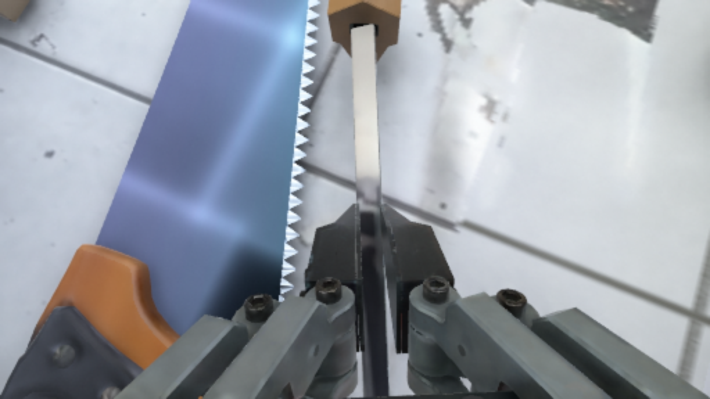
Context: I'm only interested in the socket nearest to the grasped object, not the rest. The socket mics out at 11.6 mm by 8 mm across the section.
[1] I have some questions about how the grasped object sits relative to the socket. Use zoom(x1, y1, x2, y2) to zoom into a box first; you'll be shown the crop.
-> zoom(270, 0, 420, 150)
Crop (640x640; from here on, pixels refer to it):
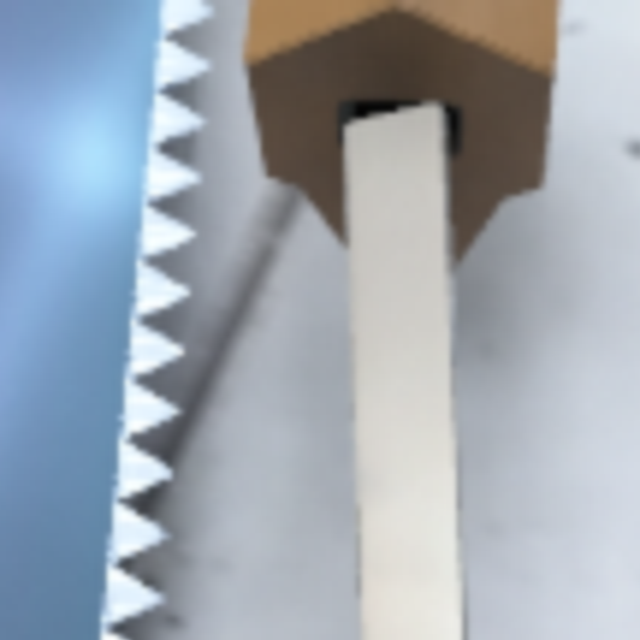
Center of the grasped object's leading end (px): (395, 127)
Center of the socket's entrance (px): (400, 129)
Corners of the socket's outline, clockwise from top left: (340, 100), (458, 105), (457, 157), (345, 152)
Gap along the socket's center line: 4.5 mm
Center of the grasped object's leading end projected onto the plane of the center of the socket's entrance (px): (399, 86)
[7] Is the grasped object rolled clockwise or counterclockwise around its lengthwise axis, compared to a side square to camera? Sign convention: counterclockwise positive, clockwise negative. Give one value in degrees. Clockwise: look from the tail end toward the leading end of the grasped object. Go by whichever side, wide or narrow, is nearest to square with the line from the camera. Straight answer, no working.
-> 6
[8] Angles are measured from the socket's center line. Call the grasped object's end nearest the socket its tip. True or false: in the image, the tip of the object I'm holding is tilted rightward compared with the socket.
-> False
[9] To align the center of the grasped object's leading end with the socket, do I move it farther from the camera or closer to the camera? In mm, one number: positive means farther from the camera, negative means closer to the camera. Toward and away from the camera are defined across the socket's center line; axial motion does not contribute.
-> 6.4
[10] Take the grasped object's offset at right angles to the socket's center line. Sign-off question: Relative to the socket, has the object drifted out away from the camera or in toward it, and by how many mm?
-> In toward the camera, 6.4 mm
